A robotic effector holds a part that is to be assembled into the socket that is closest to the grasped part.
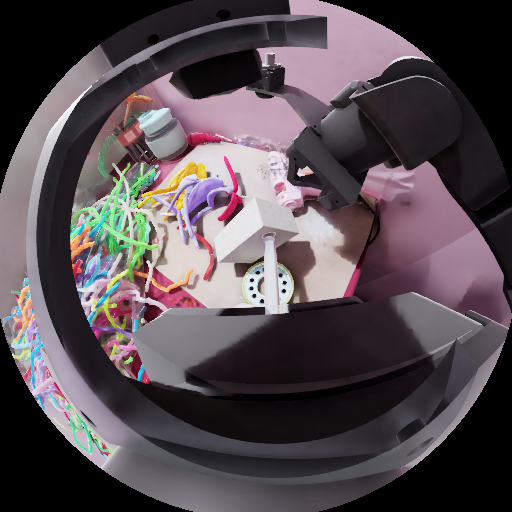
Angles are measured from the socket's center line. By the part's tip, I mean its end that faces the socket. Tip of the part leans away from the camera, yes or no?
Yes
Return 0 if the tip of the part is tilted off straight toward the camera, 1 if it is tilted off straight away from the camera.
1
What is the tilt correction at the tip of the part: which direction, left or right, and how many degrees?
Left, 8°
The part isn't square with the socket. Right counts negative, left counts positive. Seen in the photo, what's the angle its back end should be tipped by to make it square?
-8°
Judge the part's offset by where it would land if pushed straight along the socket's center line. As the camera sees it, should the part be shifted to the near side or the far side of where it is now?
the near side
